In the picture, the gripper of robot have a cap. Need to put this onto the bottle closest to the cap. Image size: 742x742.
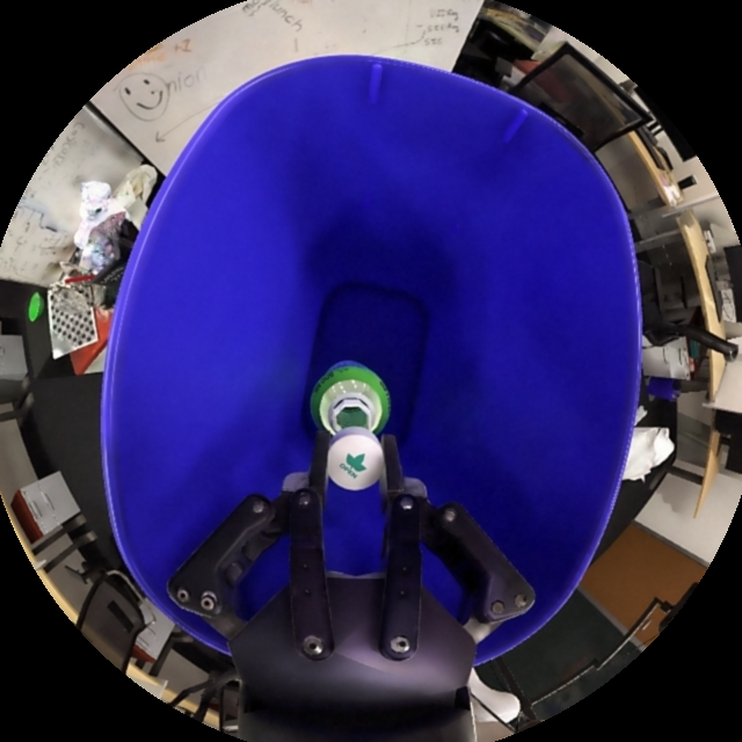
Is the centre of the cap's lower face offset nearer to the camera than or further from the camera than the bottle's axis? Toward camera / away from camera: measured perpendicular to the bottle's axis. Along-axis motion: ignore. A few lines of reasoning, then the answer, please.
Leading end at (354, 451), bottle at (352, 422)
Gap along the axis ≈ 14.0 mm
Pushed straight on, it lands at (353, 444)
Its miss has a component of 21.2 px further from the camera
Scale that way ≈ 1.56 px/mm
Offset = 21.2 / 1.56 = 13.6 mm
Answer: further
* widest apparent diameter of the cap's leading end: 53 px
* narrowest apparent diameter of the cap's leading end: 50 px
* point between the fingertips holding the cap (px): (355, 443)
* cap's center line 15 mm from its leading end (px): (355, 459)
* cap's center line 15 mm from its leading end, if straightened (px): (355, 462)
